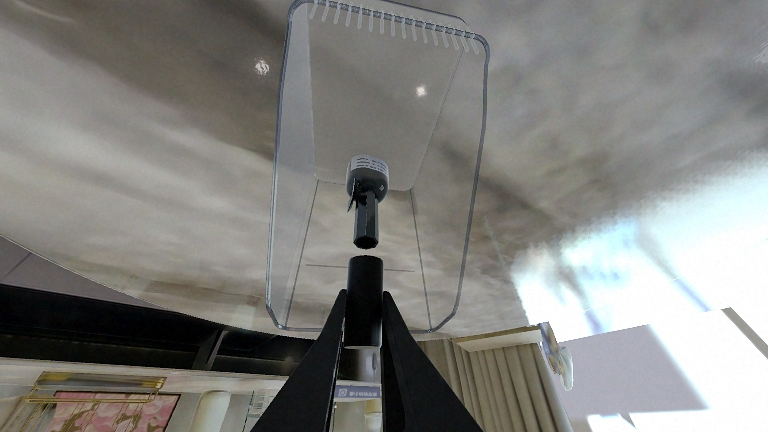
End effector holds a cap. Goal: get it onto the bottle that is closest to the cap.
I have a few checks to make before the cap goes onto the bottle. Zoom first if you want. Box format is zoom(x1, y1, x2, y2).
zoom(250, 190, 440, 380)
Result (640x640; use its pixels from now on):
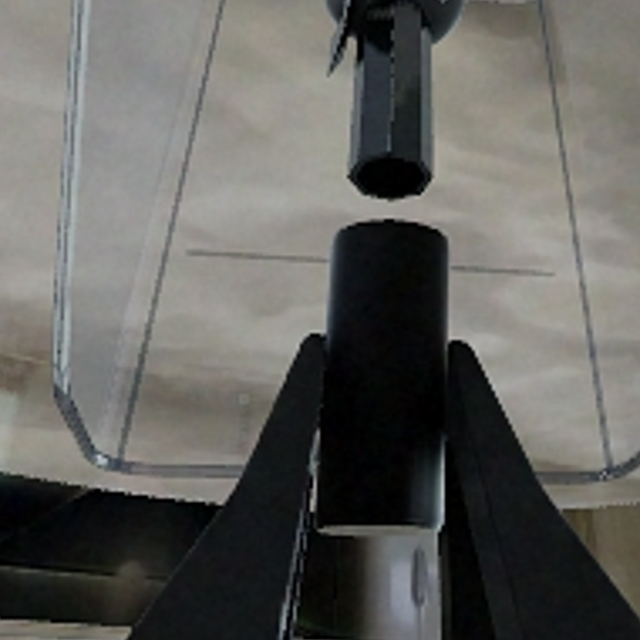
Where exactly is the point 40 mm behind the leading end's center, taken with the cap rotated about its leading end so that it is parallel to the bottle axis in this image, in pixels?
(385, 492)
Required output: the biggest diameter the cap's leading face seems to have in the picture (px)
118 px
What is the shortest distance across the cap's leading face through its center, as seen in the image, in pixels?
46 px
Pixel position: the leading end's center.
(390, 243)
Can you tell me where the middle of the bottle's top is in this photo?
(390, 177)
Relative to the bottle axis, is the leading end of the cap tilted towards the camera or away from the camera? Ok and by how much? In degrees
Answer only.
Towards, 8 deg
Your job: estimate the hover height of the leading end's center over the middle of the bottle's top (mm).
14.1 mm
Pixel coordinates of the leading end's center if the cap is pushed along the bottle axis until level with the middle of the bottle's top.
(392, 176)
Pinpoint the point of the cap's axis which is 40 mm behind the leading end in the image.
(379, 500)
